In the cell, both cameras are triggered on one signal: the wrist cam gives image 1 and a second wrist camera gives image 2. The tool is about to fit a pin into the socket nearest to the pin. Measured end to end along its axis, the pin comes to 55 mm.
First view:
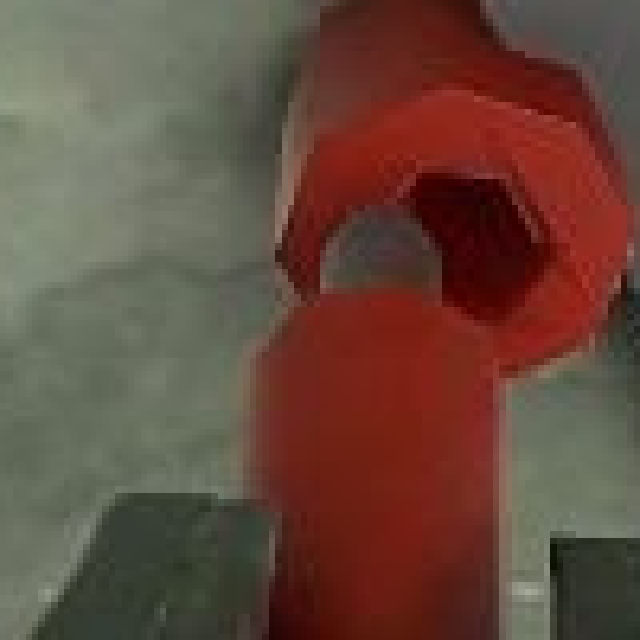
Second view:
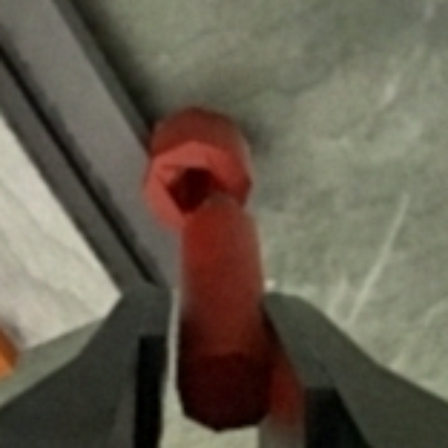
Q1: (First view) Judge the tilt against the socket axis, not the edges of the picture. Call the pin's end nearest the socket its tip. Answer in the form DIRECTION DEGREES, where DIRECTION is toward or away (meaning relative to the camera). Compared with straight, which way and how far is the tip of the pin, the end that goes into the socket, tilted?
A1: toward 4
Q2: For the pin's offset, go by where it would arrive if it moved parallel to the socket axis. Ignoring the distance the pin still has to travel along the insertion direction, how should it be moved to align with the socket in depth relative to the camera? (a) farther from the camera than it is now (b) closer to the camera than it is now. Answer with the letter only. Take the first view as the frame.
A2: a
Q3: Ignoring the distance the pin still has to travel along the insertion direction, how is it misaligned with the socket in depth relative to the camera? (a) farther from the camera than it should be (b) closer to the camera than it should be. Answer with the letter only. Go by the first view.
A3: b
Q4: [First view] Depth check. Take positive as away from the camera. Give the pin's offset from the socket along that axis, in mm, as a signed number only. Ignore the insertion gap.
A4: -1.7
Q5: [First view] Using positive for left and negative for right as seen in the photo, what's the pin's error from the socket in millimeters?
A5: +3.8 mm
